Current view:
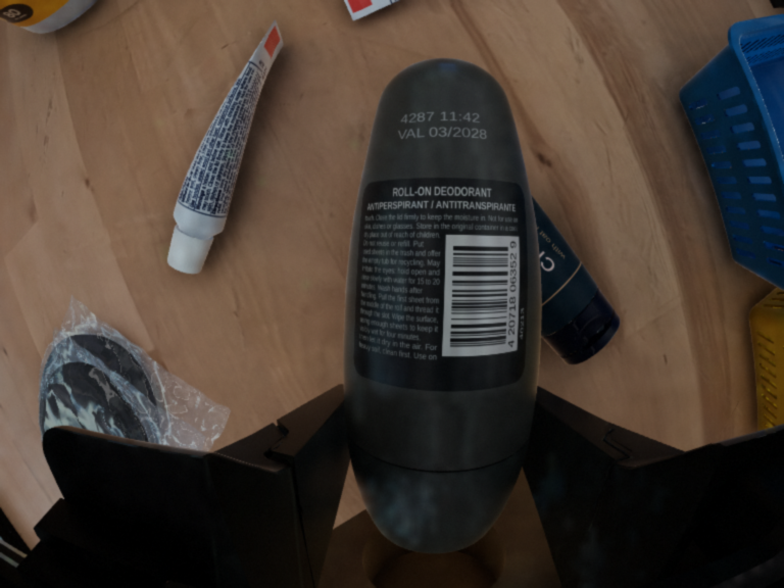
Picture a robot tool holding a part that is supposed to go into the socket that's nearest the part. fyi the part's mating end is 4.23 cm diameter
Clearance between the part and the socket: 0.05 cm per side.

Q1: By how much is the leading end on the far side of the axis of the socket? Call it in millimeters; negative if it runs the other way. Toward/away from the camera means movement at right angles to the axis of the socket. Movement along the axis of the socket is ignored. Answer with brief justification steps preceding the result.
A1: Leading end at [432, 517], socket at [434, 552]
Gap along the axis ≈ 18.1 mm
Pushed straight in, it lands at [432, 560]
Its miss has a component of 7.6 px nearer to the camera
Scale that way ≈ 2.29 px/mm
Offset = 7.6 / 2.29 = 3.3 mm
So: -3.3
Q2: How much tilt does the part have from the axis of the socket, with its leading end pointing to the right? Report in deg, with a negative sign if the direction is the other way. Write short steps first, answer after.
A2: Leading end at [432, 517]
50 mm back along its center line: [441, 343]
If it were straight, that would be at [429, 344]
The difference has a component of 12.6 px to the right
At about 4.46 px/mm, that's 12.6 / 4.46 = 2.8 mm
Its rear end leans asin(2.8 / 50) = 3° that way, so its leading end points to the left
So: -3
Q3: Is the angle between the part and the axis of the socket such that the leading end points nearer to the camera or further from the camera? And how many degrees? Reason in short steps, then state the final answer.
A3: If it were straight, the part would be seen about 48° from end-on
It's seen about 50° from end-on
Its rear end leans 50 - 48 = 2° further from the camera, so its leading end points nearer to the camera
So: nearer, 2°
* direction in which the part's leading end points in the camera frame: [0.00, 0.99, 0.15]
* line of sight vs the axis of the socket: 43°
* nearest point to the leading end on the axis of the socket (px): [434, 509]
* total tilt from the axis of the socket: 3°
